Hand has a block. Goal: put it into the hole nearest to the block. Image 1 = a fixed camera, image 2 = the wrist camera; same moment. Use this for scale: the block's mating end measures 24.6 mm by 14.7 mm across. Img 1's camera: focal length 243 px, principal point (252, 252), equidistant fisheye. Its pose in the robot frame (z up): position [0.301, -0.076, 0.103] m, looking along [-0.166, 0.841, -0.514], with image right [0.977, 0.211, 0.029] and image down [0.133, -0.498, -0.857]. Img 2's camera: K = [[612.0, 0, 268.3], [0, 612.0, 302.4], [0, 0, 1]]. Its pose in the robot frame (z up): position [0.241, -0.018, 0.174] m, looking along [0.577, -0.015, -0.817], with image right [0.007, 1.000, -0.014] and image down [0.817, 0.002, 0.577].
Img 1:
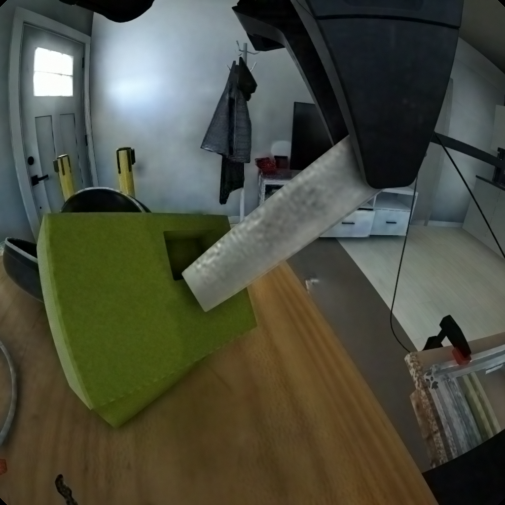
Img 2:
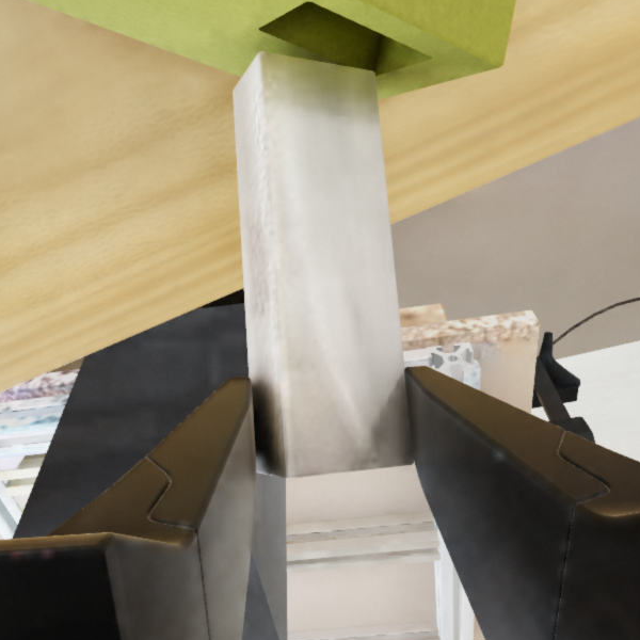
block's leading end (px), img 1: (213, 283)
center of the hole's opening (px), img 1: (197, 252)
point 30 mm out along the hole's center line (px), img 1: (263, 225)
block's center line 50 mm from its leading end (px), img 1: (333, 193)
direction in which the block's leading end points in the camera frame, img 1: [-0.73, 0.54, 0.42]
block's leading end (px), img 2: (302, 80)
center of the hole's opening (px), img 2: (344, 43)
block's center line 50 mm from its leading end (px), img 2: (322, 331)
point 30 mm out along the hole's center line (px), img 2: (314, 209)
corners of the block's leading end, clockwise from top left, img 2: (258, 49), (376, 70), (339, 105), (231, 89)
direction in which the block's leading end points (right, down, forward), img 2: [-0.06, -0.98, 0.17]
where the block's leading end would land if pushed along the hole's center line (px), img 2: (306, 59)
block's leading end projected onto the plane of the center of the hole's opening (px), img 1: (205, 285)
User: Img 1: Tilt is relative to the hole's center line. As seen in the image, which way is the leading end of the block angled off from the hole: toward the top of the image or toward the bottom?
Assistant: bottom
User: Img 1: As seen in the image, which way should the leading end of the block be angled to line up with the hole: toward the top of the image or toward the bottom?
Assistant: top
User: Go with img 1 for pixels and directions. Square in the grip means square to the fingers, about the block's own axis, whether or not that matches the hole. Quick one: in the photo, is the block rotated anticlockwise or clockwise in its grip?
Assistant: It's rotated clockwise in its grip.
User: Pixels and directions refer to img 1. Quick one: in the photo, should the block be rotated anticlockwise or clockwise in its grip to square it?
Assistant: It should be rotated anticlockwise in its grip.
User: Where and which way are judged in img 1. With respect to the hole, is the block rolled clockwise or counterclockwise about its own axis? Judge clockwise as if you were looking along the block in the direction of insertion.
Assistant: counterclockwise
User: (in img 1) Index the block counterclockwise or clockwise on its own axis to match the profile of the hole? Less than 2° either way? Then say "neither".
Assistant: clockwise
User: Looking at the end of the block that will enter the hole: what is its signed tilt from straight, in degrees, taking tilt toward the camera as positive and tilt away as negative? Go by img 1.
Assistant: 8.2°
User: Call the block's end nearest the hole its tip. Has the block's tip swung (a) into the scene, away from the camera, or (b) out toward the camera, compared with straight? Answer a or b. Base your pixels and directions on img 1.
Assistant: b
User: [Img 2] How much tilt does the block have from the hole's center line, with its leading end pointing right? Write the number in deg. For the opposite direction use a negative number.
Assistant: -14.0
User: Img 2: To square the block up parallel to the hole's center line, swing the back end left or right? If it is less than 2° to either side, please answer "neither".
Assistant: left
